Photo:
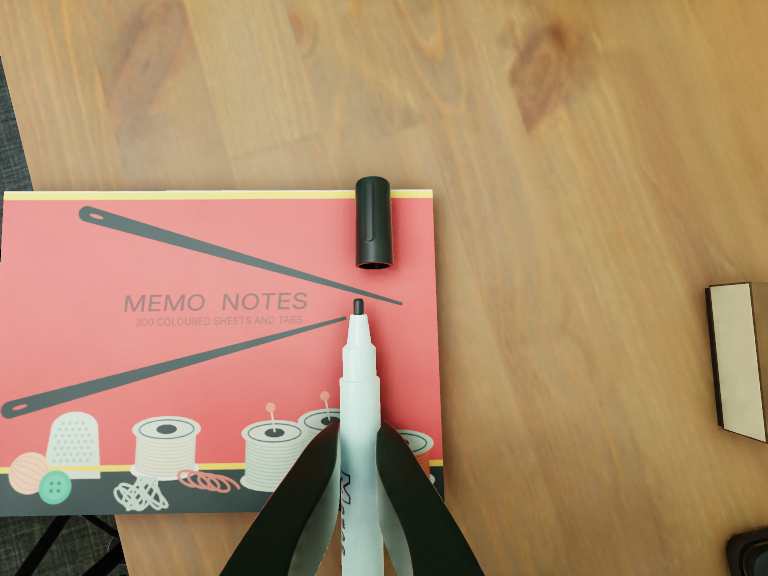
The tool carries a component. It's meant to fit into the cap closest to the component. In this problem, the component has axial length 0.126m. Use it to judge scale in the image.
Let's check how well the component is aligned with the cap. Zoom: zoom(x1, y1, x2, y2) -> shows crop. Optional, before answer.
zoom(270, 230, 450, 410)
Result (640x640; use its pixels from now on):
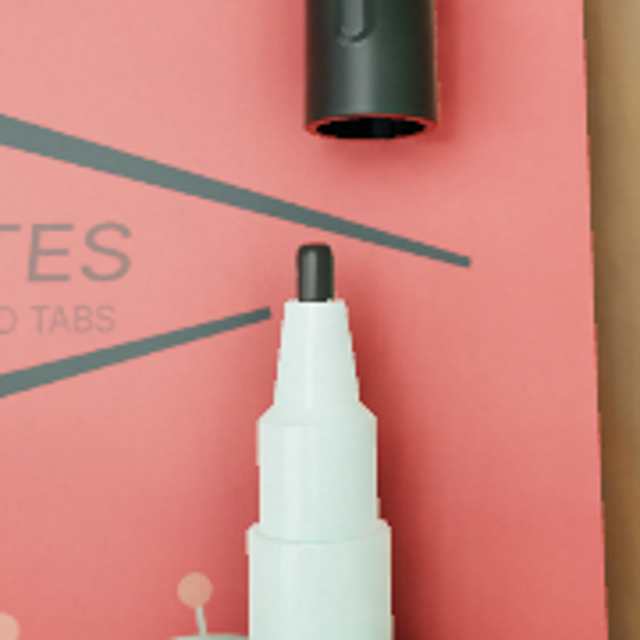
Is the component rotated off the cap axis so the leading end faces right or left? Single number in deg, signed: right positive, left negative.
0
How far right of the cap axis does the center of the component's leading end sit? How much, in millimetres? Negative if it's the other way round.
-6.2
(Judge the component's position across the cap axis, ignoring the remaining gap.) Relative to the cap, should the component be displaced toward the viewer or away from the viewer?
Away from the viewer
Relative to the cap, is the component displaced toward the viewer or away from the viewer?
Toward the viewer
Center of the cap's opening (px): [371, 128]
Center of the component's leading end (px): [314, 243]
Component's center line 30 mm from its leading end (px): [318, 536]
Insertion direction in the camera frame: [-0.02, -0.99, 0.14]
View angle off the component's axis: 90 degrees
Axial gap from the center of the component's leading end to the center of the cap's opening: 13.6 mm
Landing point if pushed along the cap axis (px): [312, 113]
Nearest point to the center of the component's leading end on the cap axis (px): [373, 250]
